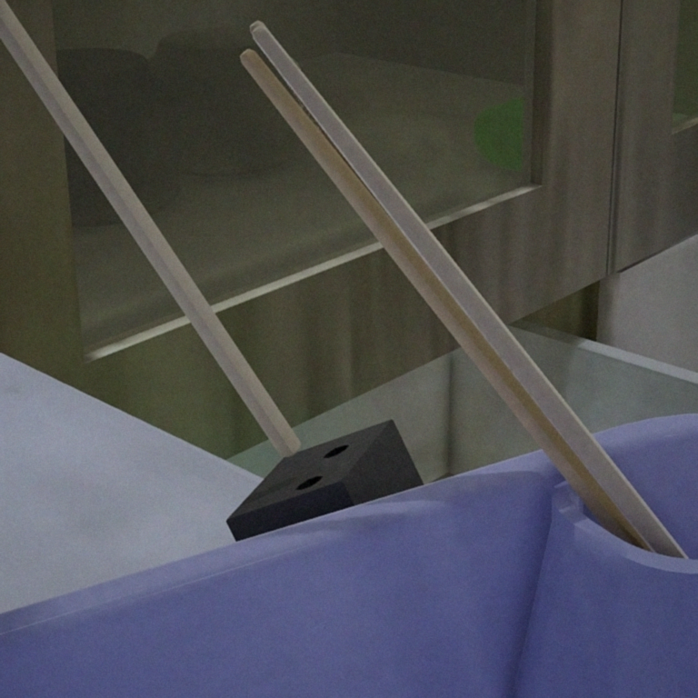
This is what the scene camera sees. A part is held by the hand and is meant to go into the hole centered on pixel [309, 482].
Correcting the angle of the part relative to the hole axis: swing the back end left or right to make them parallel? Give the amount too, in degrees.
right, 7 deg
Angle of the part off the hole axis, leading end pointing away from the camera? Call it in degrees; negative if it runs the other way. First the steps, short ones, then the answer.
If it were straight, the part would be seen about 77° from end-on
It's seen about 68° from end-on
Its back end leans 77 - 68 = 9° towards the camera, so its leading end points away from the camera
Answer: +9
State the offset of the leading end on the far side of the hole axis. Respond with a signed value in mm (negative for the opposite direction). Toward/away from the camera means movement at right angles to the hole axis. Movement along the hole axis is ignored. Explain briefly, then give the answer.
Leading end at (292, 451), hole at (309, 482)
Gap along the axis ≈ 7.3 mm
Pushed straight in, it lands at (304, 475)
Its miss has a component of 8.7 px away from the camera
Scale that way ≈ 0.92 px/mm
Offset = 8.7 / 0.92 = 9.5 mm
Answer: +9.5
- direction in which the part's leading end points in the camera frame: [0.50, 0.79, 0.35]
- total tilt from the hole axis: 12 deg
